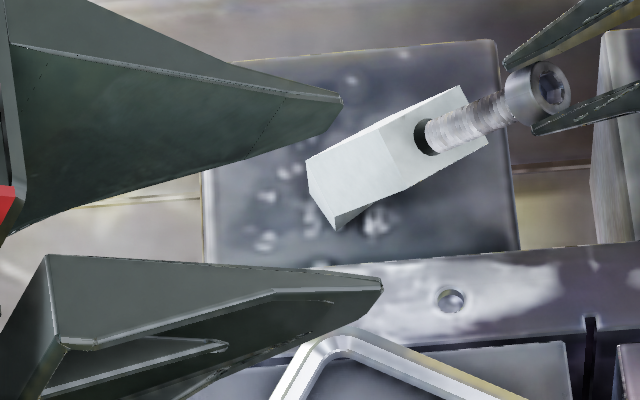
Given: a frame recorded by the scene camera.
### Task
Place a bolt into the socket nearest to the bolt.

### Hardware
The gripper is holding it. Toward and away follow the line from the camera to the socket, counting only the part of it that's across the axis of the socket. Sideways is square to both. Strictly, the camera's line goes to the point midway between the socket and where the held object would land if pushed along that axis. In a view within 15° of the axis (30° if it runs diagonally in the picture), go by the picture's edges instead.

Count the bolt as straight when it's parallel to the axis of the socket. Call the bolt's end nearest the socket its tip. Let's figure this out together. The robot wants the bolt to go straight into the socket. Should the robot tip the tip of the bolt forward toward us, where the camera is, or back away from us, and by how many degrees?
Back away from us, 14 degrees.

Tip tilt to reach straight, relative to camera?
14° away from the camera.

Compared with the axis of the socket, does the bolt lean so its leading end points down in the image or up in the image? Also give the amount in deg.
0 degrees

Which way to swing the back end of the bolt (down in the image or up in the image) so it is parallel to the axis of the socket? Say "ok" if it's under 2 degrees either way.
ok

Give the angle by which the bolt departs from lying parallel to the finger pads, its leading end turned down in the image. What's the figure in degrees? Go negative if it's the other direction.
-1

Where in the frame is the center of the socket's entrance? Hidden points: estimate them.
[430, 137]

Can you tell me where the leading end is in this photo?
[435, 137]

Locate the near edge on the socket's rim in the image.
[415, 143]

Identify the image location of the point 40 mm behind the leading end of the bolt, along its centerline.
[536, 94]

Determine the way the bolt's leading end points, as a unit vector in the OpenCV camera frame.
[-0.64, 0.27, 0.72]

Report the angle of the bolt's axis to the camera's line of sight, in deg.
47 degrees

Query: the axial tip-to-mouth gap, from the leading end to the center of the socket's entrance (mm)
2.4 mm

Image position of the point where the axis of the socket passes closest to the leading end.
[434, 135]

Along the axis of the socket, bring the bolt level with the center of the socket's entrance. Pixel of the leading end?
[430, 138]
